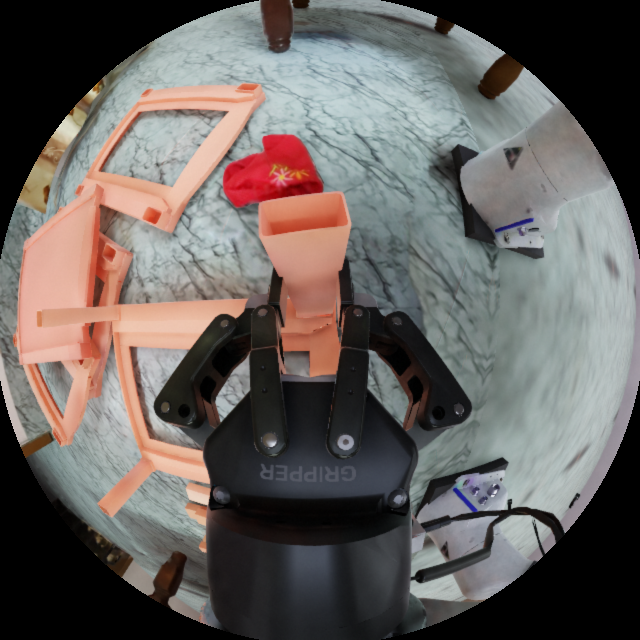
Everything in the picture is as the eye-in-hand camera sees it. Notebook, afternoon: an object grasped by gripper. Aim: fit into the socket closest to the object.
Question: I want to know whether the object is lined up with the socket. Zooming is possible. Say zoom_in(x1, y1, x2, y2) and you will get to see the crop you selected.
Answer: zoom_in(250, 240, 390, 380)
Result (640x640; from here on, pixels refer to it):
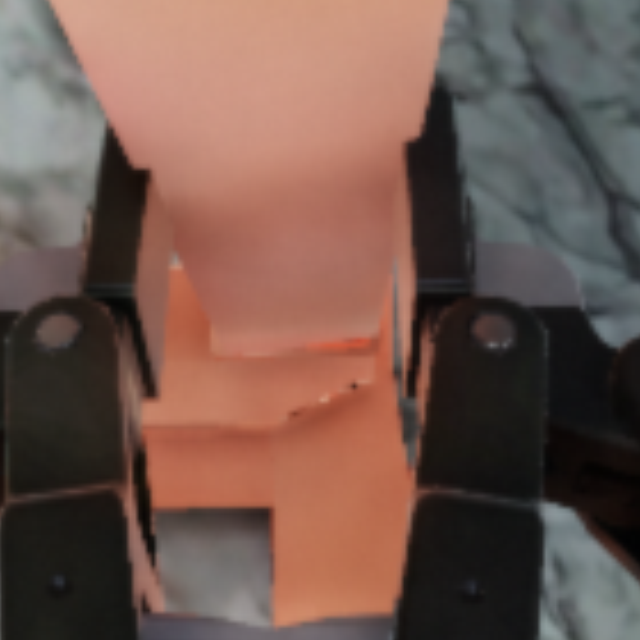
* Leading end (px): x=296, y=304
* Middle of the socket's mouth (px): x=295, y=306
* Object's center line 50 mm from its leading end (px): x=288, y=239
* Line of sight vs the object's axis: 14°
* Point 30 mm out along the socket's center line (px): x=296, y=307
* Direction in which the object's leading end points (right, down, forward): [0.01, 0.18, 0.98]
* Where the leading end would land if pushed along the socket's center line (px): x=296, y=304

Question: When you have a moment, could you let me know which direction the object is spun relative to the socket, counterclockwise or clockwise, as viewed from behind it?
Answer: Counterclockwise

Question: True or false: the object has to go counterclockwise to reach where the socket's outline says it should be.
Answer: False.

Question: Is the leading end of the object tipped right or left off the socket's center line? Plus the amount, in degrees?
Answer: Right, 2°

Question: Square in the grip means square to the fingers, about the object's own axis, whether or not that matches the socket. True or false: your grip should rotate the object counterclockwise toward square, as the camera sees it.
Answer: False

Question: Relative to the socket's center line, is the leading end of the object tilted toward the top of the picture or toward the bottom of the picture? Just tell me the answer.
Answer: Down
